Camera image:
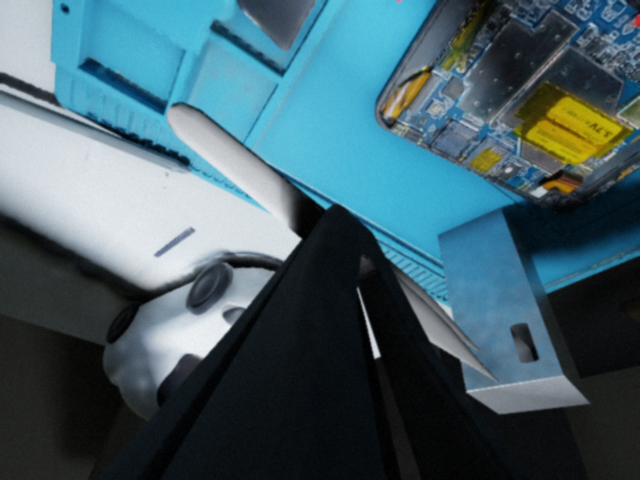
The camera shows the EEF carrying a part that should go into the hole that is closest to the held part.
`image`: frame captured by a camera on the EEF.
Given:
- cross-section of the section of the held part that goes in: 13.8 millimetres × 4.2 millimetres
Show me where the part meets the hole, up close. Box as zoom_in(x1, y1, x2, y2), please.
zoom_in(410, 280, 570, 440)
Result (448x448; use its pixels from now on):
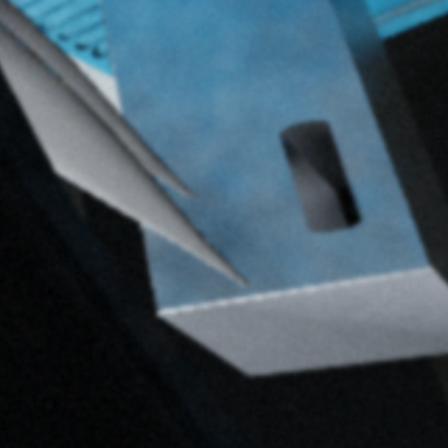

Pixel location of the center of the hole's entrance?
(318, 174)

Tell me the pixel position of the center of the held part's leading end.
(221, 240)

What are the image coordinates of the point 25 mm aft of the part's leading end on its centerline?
(135, 172)

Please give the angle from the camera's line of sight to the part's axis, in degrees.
27

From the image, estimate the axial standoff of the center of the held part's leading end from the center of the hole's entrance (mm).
12.1

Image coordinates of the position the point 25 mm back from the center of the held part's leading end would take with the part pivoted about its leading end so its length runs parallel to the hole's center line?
(135, 170)

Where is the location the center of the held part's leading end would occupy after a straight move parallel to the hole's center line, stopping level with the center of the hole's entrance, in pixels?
(257, 270)

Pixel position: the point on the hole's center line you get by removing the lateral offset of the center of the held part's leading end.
(285, 141)

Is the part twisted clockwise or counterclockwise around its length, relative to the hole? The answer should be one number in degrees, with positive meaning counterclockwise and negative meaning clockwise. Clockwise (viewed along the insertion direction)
18

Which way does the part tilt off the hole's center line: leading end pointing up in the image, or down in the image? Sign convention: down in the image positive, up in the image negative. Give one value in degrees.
0

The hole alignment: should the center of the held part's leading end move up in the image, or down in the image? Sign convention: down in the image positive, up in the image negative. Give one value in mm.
-10.1

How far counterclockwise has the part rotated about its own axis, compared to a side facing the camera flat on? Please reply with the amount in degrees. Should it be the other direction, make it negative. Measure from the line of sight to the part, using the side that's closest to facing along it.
-21
